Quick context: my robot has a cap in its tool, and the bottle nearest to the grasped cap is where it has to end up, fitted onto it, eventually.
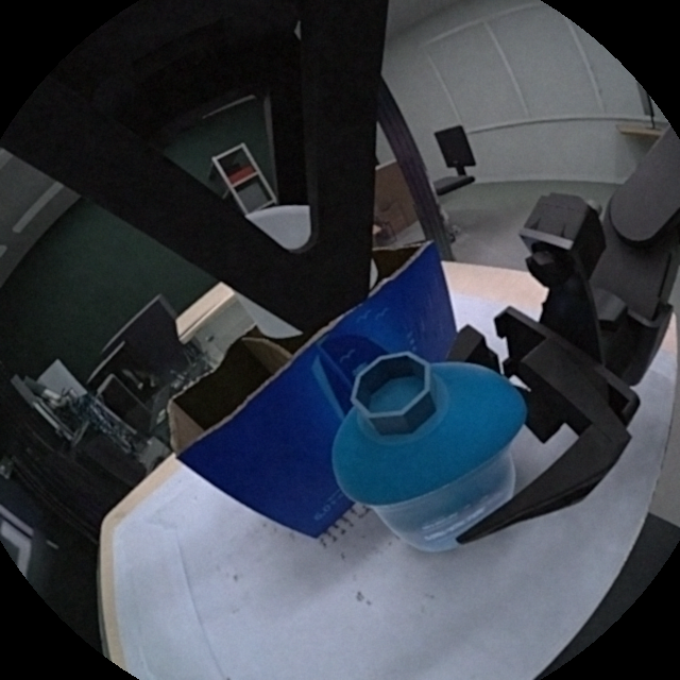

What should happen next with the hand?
Swing the cap's back end 2.7° to the left and 2.2° further from the camera, pivoting on its bottom. Shift the cap 6 mm to the right and 3 mm nearer to the camera. Then guide it straight on.
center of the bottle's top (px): (390, 382)
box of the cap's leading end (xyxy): [259, 261, 376, 337]
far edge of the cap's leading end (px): (307, 274)
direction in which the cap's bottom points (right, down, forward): [0.38, 0.73, 0.56]
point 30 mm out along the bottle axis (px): (349, 302)
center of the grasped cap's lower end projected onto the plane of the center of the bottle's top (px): (369, 385)
